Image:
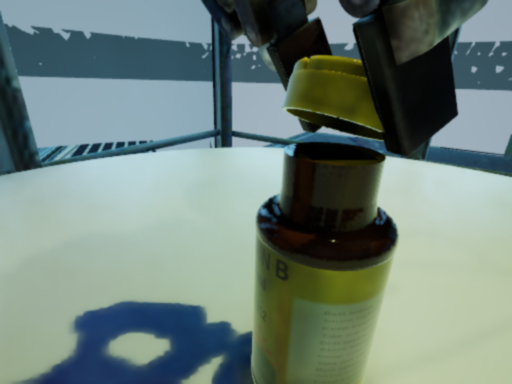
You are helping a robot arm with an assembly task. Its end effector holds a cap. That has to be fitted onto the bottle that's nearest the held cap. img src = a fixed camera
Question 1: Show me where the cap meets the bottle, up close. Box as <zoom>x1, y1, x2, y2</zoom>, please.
<zoom>250, 10, 450, 210</zoom>
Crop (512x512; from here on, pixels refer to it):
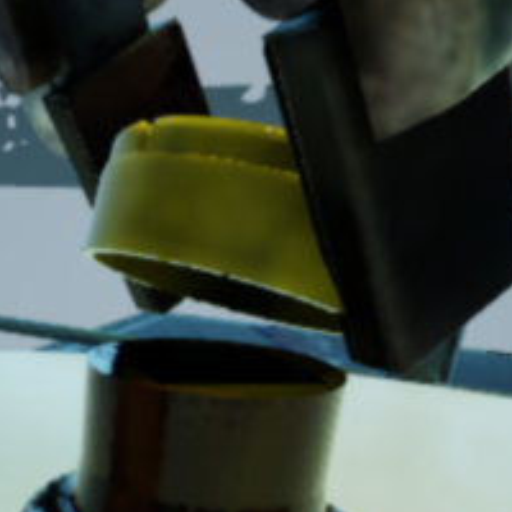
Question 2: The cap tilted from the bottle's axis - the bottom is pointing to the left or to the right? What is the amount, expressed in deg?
left, 11.9 degrees
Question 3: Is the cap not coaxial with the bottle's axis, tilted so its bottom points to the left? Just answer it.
yes
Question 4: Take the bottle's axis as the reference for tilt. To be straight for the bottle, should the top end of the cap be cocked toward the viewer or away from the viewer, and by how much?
Toward the viewer, 13.7°
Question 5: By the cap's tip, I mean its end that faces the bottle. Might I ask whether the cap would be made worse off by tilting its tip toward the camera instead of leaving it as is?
Yes
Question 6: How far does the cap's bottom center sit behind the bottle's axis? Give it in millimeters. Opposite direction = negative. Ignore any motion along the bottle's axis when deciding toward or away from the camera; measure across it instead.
7.6
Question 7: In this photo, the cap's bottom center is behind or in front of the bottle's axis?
behind
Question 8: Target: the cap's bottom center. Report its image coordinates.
(222, 294)
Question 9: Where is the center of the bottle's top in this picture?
(211, 363)
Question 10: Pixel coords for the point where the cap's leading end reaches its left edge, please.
(84, 255)
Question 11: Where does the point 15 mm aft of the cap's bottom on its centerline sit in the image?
(262, 181)
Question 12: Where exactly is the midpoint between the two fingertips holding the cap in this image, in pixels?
(297, 302)
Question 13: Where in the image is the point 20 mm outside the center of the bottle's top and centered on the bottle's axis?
(233, 196)
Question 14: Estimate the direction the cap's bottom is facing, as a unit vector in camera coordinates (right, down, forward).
[-0.29, 0.94, 0.19]
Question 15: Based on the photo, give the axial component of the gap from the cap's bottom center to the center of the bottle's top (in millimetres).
7.7 mm
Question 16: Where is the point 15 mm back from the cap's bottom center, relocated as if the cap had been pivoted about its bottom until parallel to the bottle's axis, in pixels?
(238, 173)
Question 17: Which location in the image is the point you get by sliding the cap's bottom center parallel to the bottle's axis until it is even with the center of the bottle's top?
(215, 351)
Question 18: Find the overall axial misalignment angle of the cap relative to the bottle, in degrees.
18.0 degrees
